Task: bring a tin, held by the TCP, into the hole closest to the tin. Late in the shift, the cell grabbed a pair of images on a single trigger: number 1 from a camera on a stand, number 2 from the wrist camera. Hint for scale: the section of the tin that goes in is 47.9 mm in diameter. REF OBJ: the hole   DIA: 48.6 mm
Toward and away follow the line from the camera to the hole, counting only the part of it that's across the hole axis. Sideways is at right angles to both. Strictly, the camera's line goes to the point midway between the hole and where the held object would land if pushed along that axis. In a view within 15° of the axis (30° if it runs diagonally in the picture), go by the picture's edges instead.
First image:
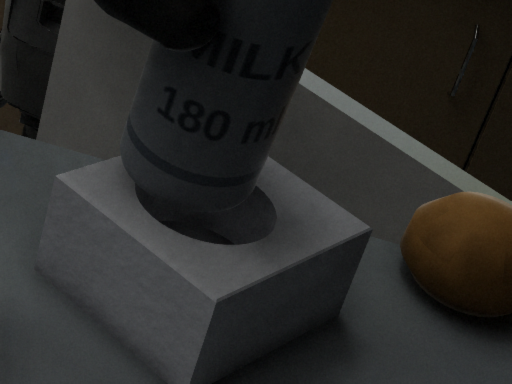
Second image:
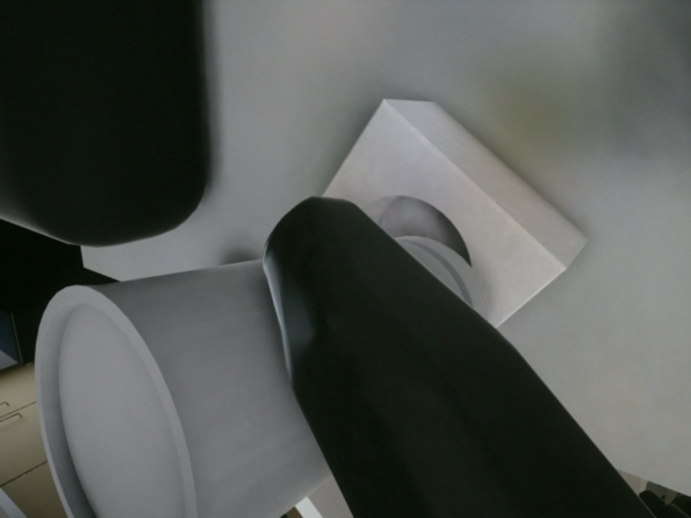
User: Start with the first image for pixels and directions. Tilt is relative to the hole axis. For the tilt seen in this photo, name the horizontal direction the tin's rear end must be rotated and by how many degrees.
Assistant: Left, 3°

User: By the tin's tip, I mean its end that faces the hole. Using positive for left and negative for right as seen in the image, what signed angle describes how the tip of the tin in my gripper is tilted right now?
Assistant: 3°

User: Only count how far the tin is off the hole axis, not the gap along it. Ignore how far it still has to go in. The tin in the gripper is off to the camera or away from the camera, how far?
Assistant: Away from the camera, 11 mm.

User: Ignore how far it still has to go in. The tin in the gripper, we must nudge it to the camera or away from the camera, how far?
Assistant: To the camera, 11 mm.

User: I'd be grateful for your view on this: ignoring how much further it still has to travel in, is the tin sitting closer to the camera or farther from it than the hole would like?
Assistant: farther

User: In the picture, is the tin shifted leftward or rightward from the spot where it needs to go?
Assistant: It's shifted leftward.

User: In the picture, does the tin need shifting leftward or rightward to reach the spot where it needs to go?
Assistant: It needs shifting rightward.

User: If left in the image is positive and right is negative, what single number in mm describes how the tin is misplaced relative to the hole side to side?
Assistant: +10 mm

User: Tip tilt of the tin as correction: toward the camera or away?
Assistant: As correction, the tip should be tilted 7° toward the camera.

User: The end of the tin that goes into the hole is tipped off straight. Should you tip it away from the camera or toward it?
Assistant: toward

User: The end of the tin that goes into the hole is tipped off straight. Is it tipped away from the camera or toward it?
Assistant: away
